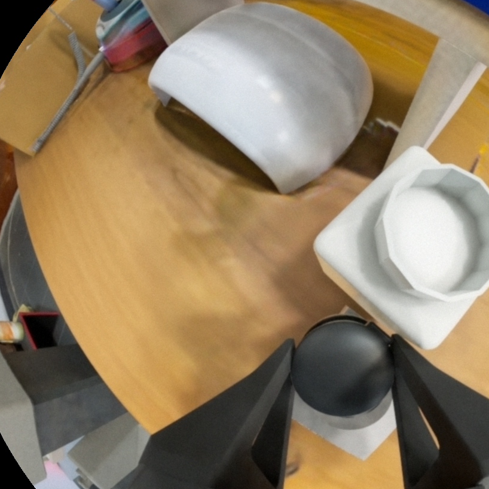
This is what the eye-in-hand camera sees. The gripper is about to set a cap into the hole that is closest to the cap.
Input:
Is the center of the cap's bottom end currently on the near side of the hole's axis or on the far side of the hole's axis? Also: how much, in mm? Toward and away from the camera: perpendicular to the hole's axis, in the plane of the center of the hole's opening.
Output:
Near side, 25.7 mm
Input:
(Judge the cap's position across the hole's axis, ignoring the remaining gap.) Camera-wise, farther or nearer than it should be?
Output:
Nearer
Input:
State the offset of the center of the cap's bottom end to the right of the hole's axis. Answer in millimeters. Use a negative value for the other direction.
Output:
-0.1
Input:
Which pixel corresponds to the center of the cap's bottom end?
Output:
(342, 354)
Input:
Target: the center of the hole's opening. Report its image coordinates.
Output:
(351, 396)
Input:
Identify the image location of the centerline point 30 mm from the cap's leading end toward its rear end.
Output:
(346, 371)
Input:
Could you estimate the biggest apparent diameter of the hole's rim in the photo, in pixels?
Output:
83 px
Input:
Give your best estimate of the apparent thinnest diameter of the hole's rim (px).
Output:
72 px
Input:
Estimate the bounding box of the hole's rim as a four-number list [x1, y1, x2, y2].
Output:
[309, 357, 392, 430]
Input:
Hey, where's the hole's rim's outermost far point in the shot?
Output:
(359, 429)
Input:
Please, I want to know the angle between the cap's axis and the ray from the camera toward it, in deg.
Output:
13.7°
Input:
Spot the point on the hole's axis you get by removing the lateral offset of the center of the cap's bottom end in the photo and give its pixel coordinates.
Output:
(352, 398)
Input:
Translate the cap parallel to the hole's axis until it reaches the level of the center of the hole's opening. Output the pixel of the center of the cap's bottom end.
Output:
(342, 353)
